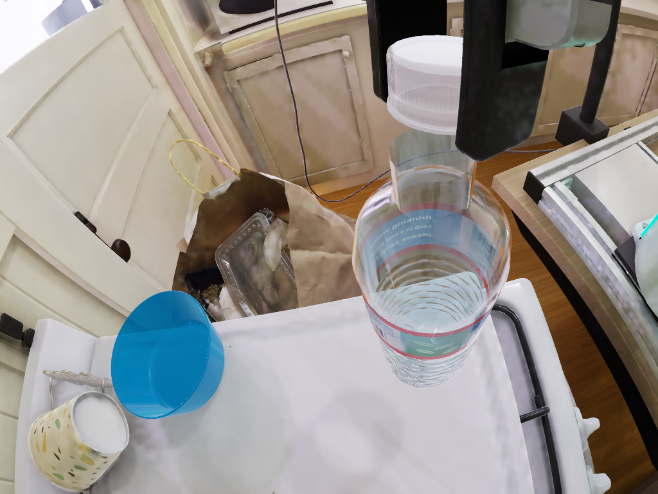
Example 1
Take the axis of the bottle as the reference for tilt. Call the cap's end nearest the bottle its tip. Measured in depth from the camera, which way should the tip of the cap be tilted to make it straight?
Away from the camera

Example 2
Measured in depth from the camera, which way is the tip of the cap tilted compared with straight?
Toward the camera

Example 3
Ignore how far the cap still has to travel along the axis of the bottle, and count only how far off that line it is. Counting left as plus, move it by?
3.0 mm

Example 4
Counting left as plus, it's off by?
-3.0 mm

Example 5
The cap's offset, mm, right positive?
3.0 mm

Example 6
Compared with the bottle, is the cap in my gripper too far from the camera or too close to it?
It's too far from the camera.

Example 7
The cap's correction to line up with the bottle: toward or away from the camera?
Toward

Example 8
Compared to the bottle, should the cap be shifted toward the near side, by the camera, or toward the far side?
Toward the near side, 1.8 mm.

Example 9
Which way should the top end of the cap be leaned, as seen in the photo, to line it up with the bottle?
Left

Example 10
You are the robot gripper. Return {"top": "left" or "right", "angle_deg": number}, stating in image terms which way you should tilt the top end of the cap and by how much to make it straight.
{"top": "left", "angle_deg": 3}
